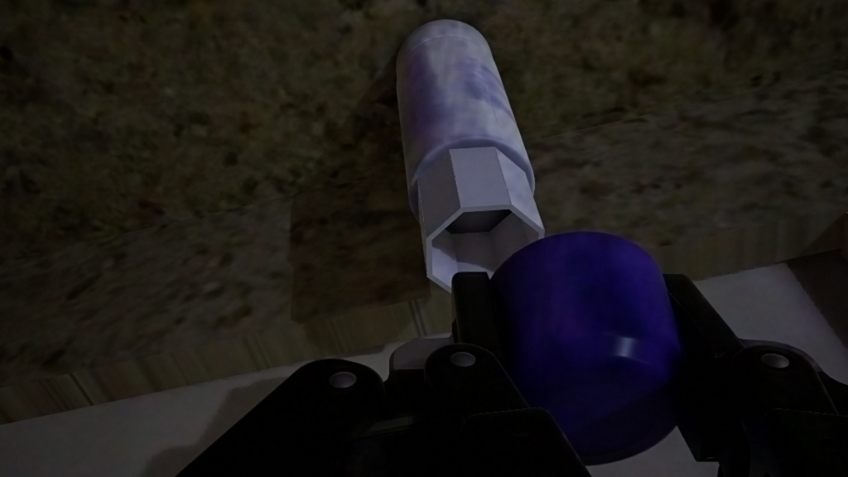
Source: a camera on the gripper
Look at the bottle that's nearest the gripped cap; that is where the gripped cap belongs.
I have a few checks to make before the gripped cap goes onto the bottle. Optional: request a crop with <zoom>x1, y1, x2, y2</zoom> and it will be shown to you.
<zoom>240, 0, 710, 470</zoom>
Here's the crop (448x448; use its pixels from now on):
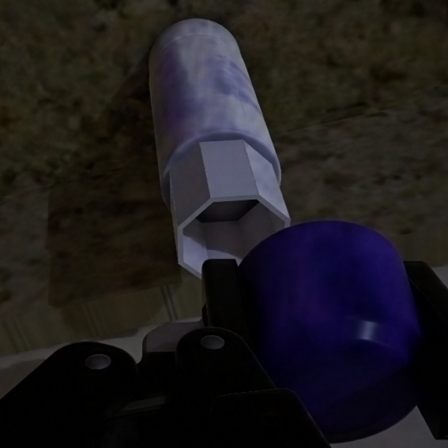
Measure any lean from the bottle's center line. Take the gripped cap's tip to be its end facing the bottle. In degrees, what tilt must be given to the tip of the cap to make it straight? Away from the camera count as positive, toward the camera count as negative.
+4°
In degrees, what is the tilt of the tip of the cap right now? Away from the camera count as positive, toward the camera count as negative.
-4°
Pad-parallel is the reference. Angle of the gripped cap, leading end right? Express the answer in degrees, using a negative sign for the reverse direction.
0
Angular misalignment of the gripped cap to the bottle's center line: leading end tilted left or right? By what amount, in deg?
Right, 5°
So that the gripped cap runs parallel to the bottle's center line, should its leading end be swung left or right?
Left
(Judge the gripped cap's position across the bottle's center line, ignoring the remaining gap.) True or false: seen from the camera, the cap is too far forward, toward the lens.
True
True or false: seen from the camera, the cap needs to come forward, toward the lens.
False
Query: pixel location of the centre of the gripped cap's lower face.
(316, 279)
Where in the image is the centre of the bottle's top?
(234, 241)
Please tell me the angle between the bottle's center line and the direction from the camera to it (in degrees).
39°
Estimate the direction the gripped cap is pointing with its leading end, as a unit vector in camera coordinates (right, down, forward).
[-0.01, -0.67, 0.74]
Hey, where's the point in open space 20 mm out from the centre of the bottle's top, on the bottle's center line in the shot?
(246, 292)
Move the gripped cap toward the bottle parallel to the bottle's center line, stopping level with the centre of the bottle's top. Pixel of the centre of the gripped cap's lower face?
(285, 190)
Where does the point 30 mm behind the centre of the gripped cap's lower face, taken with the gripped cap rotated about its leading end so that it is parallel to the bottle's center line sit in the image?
(353, 385)
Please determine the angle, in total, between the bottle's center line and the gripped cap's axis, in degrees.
7°
